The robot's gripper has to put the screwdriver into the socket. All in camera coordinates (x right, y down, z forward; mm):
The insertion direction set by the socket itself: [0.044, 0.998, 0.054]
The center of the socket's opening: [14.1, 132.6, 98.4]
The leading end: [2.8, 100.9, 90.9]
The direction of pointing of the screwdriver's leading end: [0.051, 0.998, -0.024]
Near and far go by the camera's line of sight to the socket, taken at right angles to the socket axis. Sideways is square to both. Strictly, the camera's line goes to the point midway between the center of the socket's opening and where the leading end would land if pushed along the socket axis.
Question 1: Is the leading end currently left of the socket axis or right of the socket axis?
Left

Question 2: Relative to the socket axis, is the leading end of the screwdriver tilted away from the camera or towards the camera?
Towards

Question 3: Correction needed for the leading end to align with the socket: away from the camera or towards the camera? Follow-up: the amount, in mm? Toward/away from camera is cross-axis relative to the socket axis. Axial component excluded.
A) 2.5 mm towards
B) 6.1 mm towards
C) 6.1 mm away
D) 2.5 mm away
C

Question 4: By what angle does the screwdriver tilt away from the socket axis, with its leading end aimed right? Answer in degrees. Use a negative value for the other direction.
1
